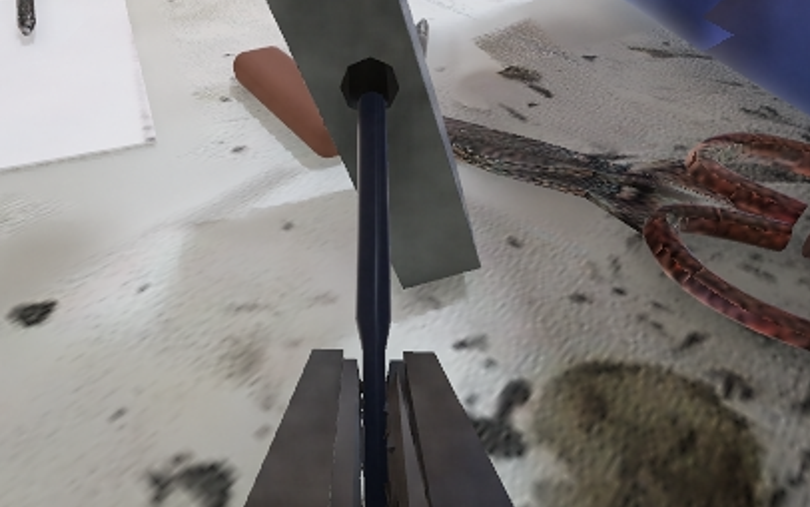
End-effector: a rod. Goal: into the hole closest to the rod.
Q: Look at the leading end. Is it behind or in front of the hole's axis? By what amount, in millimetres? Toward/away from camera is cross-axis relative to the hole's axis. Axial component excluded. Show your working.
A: Leading end at [371, 102], hole at [369, 87]
Gap along the axis ≈ 5.5 mm
Pushed straight in, it lands at [371, 89]
Its miss has a component of 2.6 px away from the viewer
Scale that way ≈ 5.04 px/mm
Offset = 2.6 / 5.04 = 0.5 mm
Answer: behind, 0.5 mm
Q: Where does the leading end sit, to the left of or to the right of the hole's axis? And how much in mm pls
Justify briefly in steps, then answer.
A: Leading end at [371, 102], hole at [369, 87]
Gap along the axis ≈ 5.5 mm
Pushed straight in, it lands at [371, 89]
Its miss has a component of 1.5 px to the right
Scale that way ≈ 5.15 px/mm
Offset = 1.5 / 5.15 = 0.3 mm
Answer: right, 0.3 mm
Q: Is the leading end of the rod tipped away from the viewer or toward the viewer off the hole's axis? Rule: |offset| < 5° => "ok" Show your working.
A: Leading end at [371, 102]
50 mm back along its center line: [375, 344]
If it were straight, that would be at [380, 293]
The difference has a component of 57.9 px away from the viewer
At about 5.13 px/mm, that's 57.9 / 5.13 = 11.3 mm
Its back end leans asin(11.3 / 50) = 13° that way, so its leading end points toward the viewer
Answer: toward
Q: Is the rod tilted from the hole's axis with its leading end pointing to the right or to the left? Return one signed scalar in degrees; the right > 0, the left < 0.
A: 1
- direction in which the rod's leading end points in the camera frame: [0.00, -0.85, 0.52]
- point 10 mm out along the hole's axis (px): [370, 111]
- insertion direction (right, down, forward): [-0.01, -0.72, 0.70]
